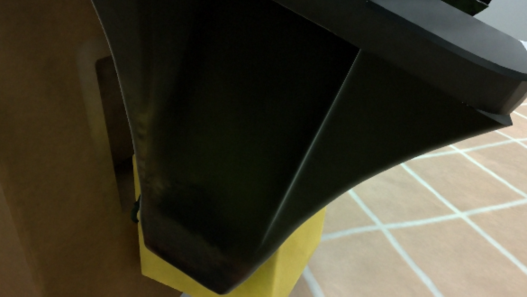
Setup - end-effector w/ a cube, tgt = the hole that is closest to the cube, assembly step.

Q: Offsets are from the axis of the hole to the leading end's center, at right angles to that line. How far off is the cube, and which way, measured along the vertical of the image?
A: 16.1 mm toward the bottom
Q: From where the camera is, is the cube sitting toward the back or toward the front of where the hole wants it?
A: back
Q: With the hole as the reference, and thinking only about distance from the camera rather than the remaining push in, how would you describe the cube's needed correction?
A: Closer to the camera
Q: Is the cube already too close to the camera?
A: No
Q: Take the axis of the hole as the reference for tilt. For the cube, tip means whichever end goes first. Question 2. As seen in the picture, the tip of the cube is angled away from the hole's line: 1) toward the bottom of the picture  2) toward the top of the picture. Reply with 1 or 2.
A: 2
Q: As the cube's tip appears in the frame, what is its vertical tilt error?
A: Tip tilted up
